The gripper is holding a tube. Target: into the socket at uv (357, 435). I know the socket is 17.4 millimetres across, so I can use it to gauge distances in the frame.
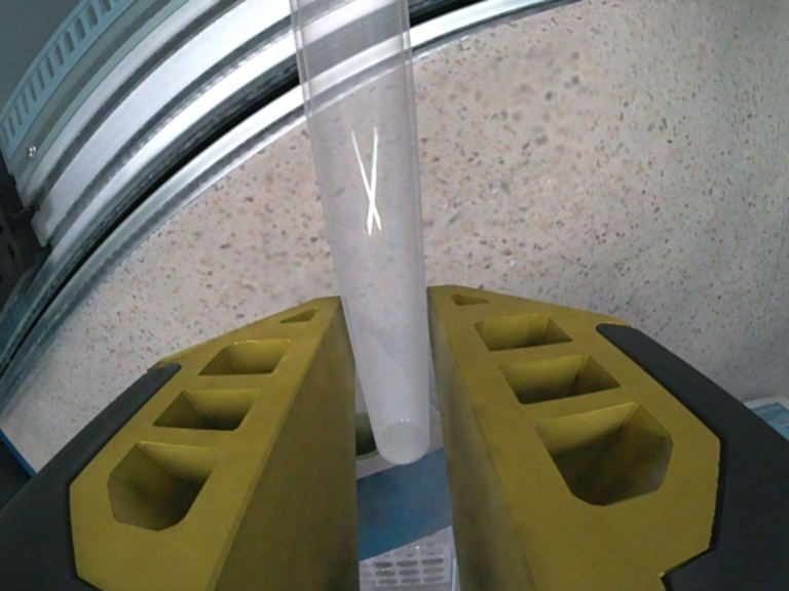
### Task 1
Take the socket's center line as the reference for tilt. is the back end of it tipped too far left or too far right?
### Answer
left

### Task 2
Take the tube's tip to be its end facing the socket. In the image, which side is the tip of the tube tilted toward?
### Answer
Right

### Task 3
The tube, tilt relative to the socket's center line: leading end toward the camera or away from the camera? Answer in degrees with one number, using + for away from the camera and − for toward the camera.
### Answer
15.4

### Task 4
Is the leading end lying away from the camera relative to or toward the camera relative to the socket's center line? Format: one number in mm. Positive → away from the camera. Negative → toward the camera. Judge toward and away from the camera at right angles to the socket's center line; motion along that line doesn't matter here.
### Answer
-10.7

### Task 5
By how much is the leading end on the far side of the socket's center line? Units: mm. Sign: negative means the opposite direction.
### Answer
-10.7

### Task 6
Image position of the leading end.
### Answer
(403, 441)

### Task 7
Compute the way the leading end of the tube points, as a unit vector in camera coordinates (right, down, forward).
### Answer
[0.08, 0.79, 0.61]

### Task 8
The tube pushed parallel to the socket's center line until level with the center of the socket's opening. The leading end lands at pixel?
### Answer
(404, 453)

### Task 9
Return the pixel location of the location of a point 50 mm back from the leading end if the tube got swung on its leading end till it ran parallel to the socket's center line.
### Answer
(383, 264)

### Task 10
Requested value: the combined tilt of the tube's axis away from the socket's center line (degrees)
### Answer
15.5 deg
